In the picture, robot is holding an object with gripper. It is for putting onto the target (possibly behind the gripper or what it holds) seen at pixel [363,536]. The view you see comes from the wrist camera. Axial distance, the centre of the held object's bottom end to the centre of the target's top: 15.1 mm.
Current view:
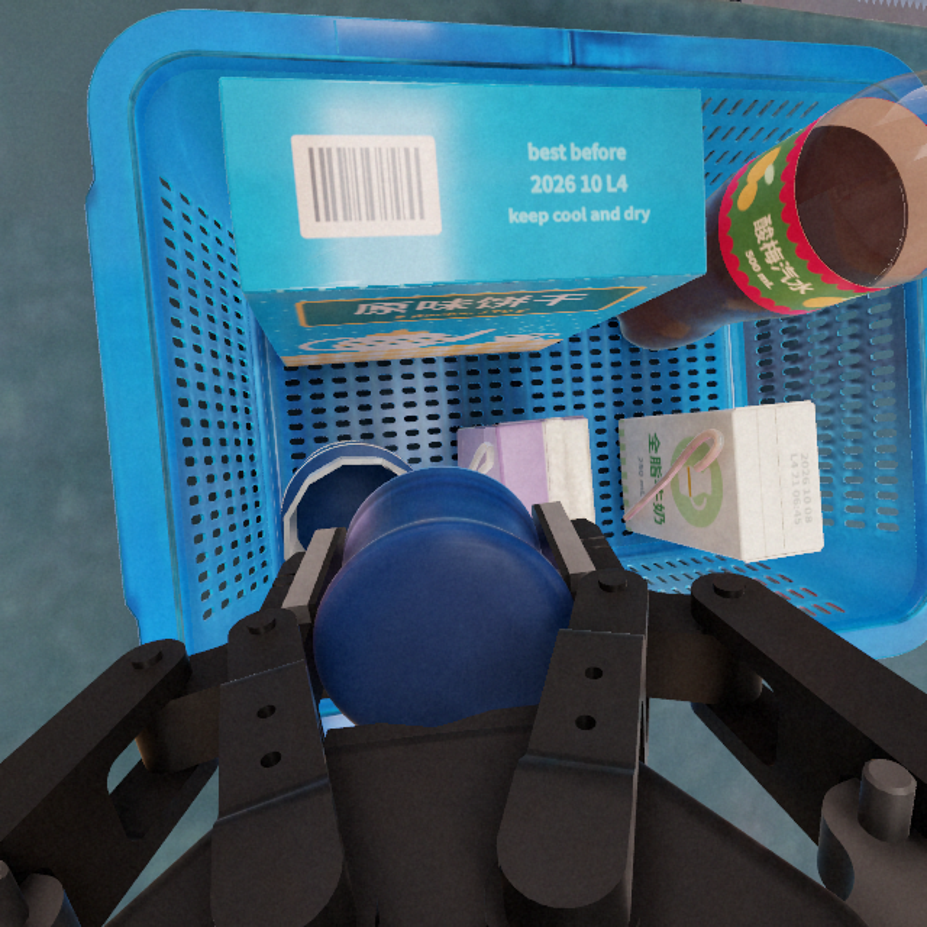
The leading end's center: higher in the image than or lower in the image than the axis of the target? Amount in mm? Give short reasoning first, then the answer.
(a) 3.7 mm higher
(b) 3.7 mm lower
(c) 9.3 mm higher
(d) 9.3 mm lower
Leading end at (442, 558), target at (363, 536)
Gap along the axis ≈ 15.1 mm
Pushed straight on, it lands at (432, 548)
Its miss has a component of 14.2 px toward the bottom of the picture
Scale that way ≈ 3.83 px/mm
Offset = 14.2 / 3.83 = 3.7 mm
=> b
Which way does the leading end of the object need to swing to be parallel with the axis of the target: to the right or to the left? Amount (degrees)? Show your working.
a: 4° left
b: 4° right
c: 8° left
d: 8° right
Leading end at (442, 558)
30 mm back along its center line: (446, 629)
If it were straight, that would be at (469, 585)
The difference has a component of 20.9 px to the left
At about 5.06 px/mm, that's 20.9 / 5.06 = 4.1 mm
Its back end leans asin(4.1 / 30) = 8° that way, so its leading end points to the right
=> c
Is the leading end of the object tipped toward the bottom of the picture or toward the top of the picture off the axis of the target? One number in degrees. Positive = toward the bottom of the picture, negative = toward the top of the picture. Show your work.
Leading end at (442, 558)
30 mm back along its center line: (446, 629)
If it were straight, that would be at (469, 585)
The difference has a component of 45.1 px toward the bottom of the picture
At about 5.12 px/mm, that's 45.1 / 5.12 = 8.8 mm
Its back end leans asin(8.8 / 30) = 17° that way, so its leading end points toward the top of the picture
=> -17
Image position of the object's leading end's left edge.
(343, 555)
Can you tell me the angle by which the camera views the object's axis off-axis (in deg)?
27
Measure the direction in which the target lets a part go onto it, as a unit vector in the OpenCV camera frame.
[-0.21, -0.03, 0.98]
